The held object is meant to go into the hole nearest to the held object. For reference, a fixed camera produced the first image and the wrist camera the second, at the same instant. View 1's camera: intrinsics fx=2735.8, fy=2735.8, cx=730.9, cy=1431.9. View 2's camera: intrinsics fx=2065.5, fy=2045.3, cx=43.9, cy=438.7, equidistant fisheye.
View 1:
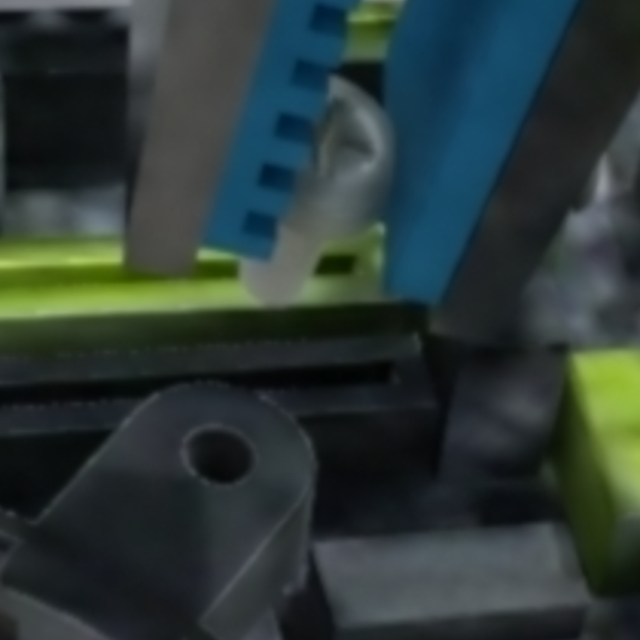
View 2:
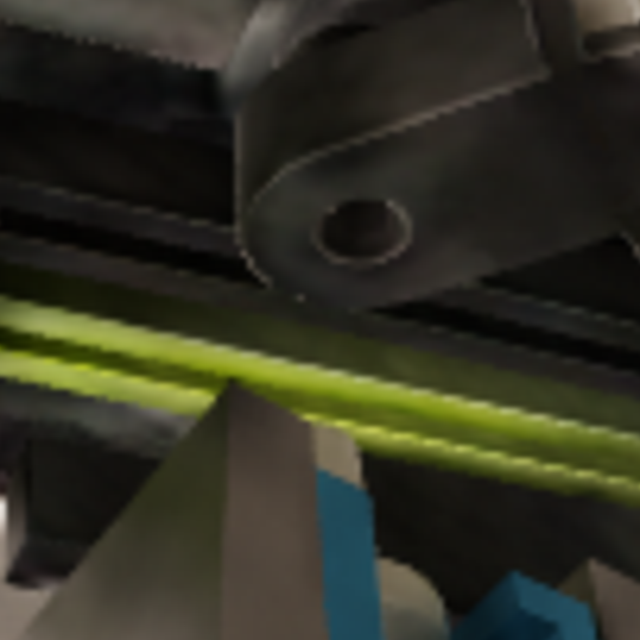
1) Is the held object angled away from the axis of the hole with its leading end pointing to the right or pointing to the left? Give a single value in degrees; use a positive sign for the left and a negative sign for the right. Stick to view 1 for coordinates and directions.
8
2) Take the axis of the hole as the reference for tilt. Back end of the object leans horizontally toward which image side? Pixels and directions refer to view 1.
Right
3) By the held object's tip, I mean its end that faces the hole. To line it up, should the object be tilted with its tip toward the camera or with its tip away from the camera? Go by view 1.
Tilt it 15° with its tip toward the camera.
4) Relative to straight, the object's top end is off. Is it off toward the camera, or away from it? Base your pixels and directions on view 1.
toward
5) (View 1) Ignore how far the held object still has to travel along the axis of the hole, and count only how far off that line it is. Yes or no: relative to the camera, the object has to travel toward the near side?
Yes
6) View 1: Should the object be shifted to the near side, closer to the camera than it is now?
Yes
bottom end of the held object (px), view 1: (271, 278)
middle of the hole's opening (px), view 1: (219, 455)
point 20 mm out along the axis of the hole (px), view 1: (242, 207)
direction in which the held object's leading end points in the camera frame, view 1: [-0.36, 0.10, 0.93]
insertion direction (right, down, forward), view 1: [-0.23, 0.37, 0.90]
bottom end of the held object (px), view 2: (313, 453)
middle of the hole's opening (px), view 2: (363, 232)
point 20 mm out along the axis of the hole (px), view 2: (395, 579)
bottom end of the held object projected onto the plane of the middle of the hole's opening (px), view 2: (298, 244)
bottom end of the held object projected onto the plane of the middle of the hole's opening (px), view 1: (255, 429)
